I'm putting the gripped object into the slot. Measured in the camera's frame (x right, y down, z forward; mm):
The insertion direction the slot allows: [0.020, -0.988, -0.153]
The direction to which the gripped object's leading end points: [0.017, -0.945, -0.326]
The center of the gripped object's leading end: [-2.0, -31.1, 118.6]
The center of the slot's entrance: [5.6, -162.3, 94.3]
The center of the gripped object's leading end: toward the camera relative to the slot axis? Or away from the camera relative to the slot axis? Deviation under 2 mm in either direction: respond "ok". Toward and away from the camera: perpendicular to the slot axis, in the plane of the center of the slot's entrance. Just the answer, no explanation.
Away
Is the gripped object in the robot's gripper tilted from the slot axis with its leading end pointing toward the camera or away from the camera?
Toward
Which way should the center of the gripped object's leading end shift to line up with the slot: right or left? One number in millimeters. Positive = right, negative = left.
4.9
